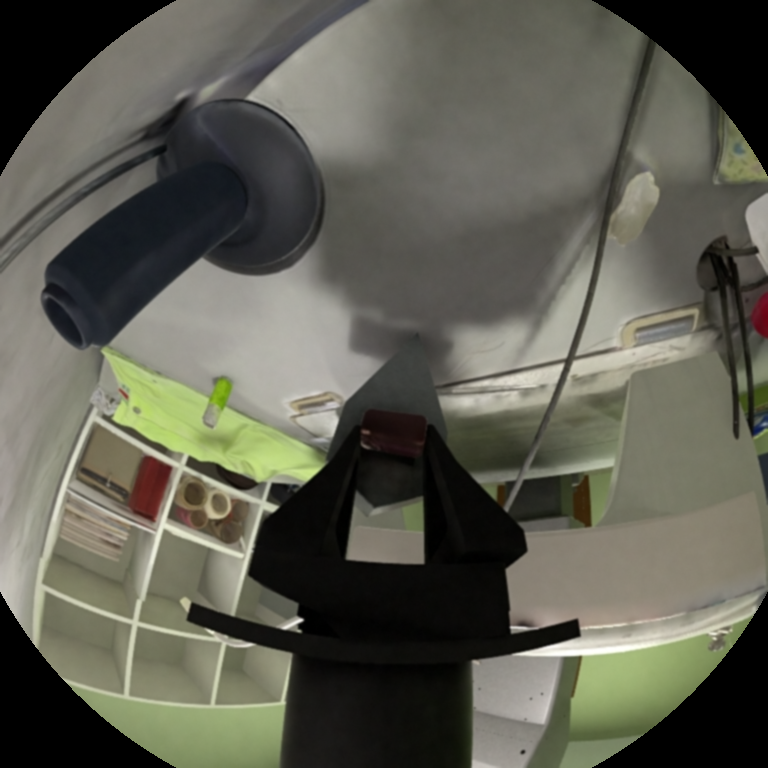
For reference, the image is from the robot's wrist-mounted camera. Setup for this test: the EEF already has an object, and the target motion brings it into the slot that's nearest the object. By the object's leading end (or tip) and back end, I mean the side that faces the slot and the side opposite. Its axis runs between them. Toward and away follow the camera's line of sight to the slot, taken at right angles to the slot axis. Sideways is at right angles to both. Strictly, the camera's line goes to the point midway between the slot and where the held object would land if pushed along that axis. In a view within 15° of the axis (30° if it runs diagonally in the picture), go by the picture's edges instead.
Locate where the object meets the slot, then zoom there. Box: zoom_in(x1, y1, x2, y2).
zoom_in(330, 350, 460, 480)
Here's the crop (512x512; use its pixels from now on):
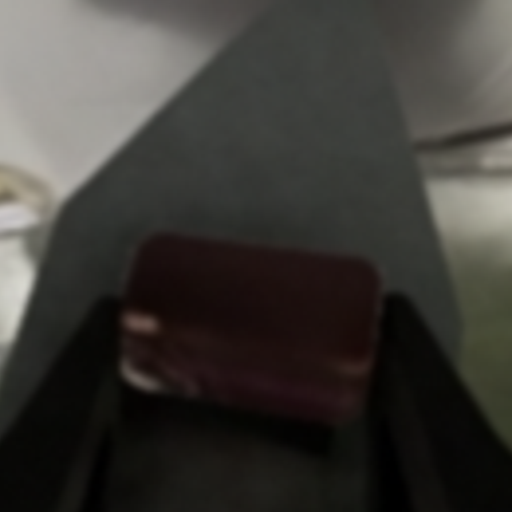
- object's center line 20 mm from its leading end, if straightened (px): (281, 301)
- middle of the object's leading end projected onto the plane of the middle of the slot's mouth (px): (240, 374)
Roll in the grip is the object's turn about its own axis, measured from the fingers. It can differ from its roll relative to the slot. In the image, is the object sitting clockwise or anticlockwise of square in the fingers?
clockwise
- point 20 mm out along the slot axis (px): (270, 320)
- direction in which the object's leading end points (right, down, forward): [0.11, 0.55, 0.83]
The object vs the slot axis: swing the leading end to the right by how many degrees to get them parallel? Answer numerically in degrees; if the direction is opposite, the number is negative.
-15
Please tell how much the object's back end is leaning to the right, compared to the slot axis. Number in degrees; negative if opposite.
-15
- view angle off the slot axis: 23 degrees
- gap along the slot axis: 5 mm
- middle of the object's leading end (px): (247, 361)
